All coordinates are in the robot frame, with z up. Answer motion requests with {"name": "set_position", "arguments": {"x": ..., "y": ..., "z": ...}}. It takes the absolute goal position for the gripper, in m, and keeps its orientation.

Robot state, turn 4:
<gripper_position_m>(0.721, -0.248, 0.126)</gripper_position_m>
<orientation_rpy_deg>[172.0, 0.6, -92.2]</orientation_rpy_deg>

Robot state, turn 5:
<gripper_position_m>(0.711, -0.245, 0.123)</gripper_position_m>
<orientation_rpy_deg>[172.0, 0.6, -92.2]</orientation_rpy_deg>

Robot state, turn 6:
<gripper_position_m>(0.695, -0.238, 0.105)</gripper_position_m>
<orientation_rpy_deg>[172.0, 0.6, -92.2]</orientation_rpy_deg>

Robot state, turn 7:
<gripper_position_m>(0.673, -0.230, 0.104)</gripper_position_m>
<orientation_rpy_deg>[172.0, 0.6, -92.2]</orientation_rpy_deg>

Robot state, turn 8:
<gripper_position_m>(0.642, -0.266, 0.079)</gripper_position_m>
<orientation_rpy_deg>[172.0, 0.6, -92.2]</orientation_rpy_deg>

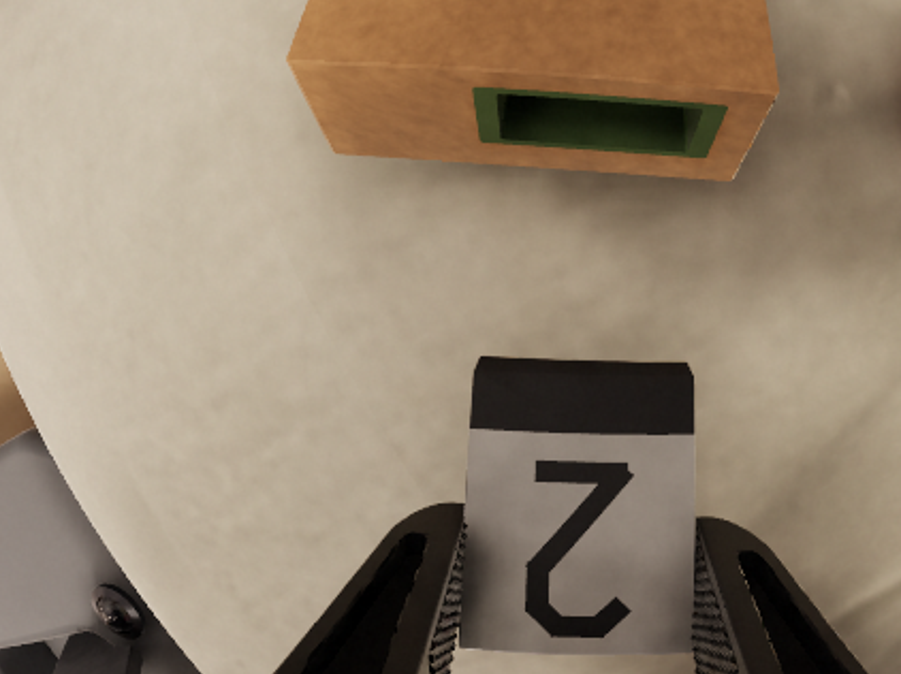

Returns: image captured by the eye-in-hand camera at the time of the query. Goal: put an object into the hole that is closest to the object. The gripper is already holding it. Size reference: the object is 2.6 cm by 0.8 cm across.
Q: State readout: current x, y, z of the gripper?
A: (0.642, -0.266, 0.079)

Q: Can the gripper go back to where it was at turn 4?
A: {"name": "set_position", "arguments": {"x": 0.721, "y": -0.248, "z": 0.126}}
